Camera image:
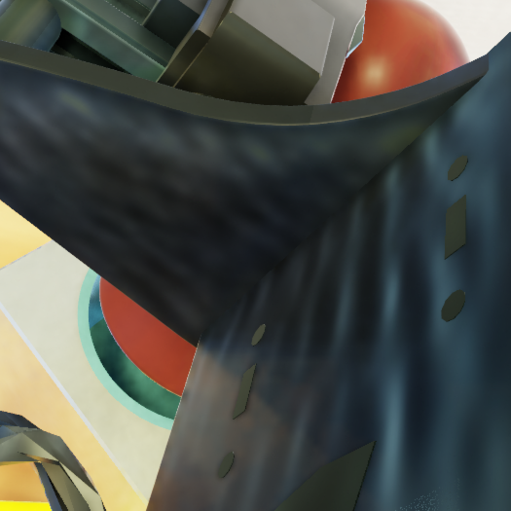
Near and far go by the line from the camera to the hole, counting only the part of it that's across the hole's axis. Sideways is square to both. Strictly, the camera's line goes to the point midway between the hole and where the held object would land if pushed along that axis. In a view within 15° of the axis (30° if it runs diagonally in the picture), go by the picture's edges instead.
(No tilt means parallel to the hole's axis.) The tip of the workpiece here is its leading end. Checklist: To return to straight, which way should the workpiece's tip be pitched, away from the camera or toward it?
The tip should be pitched 20° away from the camera.
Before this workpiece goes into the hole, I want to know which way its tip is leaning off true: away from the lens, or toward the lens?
Toward the lens
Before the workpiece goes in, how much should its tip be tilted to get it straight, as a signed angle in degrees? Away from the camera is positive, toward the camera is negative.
+20°
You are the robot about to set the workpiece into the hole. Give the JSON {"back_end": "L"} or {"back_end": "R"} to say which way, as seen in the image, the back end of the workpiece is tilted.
{"back_end": "R"}
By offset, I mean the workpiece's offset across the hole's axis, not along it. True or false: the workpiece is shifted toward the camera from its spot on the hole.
True
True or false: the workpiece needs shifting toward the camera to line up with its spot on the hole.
False
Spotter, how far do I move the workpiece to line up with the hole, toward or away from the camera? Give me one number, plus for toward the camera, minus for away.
-5.8 mm
